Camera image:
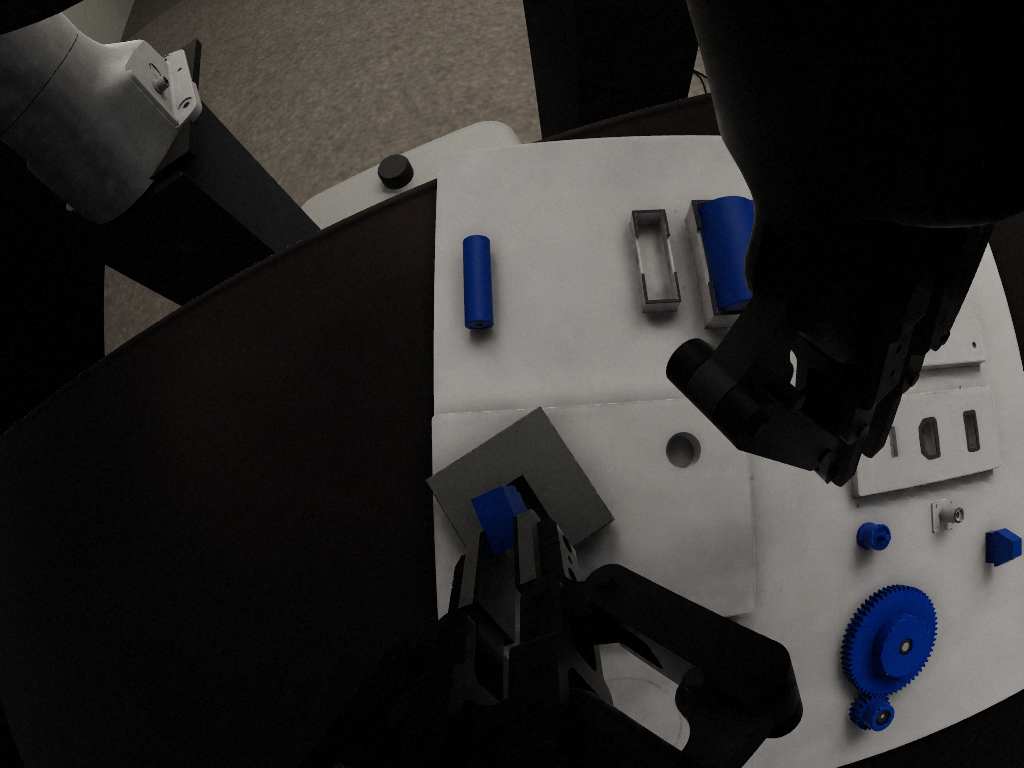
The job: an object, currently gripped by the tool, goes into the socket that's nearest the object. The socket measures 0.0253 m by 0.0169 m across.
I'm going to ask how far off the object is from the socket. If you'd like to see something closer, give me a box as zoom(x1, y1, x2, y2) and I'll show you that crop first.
zoom(430, 430, 600, 600)
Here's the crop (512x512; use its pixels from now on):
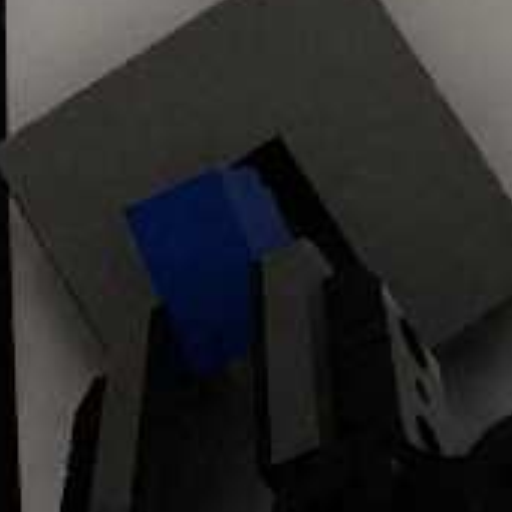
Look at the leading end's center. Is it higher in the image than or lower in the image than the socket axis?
Lower
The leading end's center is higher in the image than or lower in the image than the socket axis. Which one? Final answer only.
Lower
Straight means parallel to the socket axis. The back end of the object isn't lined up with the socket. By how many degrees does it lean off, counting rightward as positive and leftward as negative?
-9°
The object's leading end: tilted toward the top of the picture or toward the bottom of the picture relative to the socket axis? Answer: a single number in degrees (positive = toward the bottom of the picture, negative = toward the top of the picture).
-1
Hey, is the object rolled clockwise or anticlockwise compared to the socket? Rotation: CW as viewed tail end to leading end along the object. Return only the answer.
Clockwise
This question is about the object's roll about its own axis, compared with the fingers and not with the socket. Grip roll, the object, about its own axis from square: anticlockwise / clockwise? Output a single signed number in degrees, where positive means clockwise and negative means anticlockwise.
1
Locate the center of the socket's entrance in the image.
(276, 243)
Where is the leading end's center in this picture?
(266, 259)
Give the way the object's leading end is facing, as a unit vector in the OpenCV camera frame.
[0.29, 0.19, 0.94]
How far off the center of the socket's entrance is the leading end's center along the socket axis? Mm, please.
Unclear when looking along the axis: probably 2 to 24 mm. A side view would settle it.
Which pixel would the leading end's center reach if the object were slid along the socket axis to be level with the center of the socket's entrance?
(278, 254)
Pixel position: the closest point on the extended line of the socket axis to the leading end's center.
(264, 247)
